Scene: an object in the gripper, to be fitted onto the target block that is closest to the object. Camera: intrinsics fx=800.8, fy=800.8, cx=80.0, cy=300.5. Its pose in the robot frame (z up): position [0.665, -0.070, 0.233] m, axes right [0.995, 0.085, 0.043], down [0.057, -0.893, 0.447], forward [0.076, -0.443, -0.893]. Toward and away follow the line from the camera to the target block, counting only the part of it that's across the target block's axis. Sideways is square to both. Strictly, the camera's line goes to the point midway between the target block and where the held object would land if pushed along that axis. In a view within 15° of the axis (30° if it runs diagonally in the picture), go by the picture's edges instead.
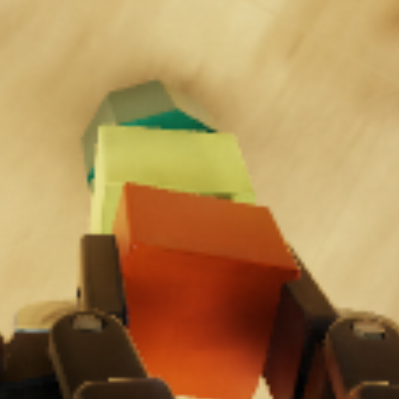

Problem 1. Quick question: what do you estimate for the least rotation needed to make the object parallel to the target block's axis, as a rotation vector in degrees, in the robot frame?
[-6, 0, 0]
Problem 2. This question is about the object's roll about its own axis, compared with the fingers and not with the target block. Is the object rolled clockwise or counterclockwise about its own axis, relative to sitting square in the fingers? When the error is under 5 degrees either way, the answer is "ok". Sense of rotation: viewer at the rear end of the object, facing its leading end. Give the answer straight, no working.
clockwise
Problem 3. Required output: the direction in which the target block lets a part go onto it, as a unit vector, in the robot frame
[0.00, 0.00, -1.00]
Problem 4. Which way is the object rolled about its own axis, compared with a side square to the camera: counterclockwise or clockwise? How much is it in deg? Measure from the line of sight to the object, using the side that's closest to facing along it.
clockwise, 29 degrees
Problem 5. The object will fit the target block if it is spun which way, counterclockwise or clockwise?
counterclockwise
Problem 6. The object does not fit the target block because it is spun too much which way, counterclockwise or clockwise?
clockwise
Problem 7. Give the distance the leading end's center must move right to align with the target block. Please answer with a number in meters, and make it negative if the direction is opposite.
-0.0003
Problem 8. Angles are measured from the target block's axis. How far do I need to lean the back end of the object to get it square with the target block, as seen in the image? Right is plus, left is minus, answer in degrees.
3°
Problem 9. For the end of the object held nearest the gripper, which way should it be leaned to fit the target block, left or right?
right
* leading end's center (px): (179, 258)
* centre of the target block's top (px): (173, 247)
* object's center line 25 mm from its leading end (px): (196, 321)
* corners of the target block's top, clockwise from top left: (104, 182), (258, 193), (237, 307), (92, 298)
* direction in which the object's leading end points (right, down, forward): [-0.03, -0.54, 0.84]
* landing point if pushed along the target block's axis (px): (174, 247)
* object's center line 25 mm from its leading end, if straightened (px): (198, 310)
